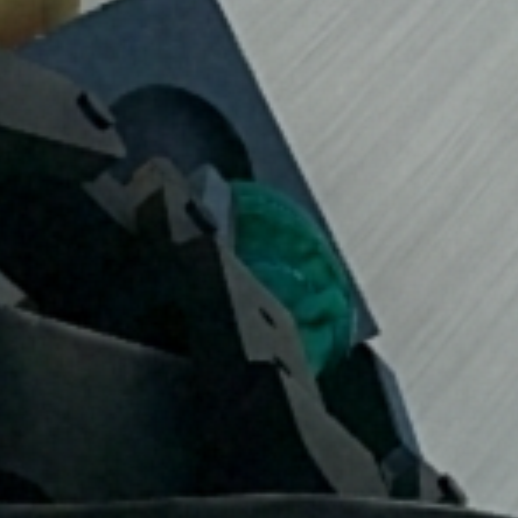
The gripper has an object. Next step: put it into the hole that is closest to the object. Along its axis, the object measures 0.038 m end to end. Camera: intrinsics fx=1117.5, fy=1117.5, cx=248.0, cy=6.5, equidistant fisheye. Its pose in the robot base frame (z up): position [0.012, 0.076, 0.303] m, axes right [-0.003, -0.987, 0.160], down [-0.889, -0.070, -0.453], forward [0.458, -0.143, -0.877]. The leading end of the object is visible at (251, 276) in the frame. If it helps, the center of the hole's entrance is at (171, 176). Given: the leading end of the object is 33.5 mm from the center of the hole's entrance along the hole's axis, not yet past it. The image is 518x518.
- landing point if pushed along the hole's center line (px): (227, 236)
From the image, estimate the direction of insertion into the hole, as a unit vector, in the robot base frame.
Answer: [0.46, 0.00, -0.89]
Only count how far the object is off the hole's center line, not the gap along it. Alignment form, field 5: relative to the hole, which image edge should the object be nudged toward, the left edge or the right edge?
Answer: Left edge
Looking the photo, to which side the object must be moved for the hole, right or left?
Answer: Left
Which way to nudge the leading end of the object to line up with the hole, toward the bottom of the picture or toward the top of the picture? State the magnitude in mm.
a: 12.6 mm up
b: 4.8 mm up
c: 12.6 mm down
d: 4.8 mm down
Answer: a
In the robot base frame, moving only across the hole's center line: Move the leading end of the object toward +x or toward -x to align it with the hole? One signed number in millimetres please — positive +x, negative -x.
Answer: 10.5
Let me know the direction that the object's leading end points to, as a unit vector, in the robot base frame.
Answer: [0.44, -0.07, -0.90]
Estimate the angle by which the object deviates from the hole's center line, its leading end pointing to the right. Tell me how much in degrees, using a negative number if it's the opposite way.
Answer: 4
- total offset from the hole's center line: 17.0 mm
